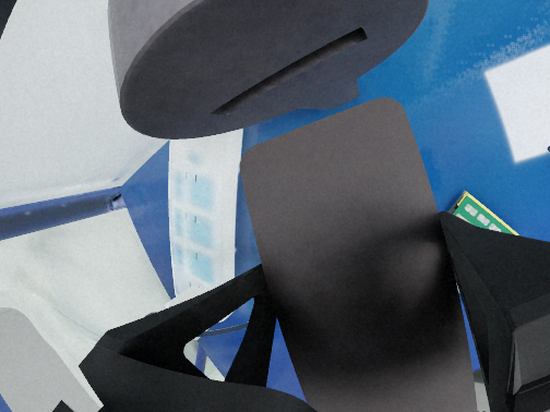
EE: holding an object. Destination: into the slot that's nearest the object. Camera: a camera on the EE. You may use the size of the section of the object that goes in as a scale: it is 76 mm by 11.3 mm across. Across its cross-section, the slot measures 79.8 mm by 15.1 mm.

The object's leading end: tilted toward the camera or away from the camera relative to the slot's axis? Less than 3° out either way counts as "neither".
away
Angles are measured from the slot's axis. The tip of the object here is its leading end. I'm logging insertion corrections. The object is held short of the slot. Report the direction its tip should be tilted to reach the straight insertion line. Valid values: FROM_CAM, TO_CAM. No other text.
TO_CAM
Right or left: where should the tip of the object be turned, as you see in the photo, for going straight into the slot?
left
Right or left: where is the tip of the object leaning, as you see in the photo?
right
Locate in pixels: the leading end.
(314, 126)
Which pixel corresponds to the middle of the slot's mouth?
(284, 74)
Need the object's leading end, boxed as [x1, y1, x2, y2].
[243, 94, 390, 152]
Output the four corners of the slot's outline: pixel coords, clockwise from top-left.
(209, 113), (362, 26), (367, 38), (227, 115)
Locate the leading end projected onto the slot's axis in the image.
(308, 129)
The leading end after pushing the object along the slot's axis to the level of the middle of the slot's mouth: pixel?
(291, 72)
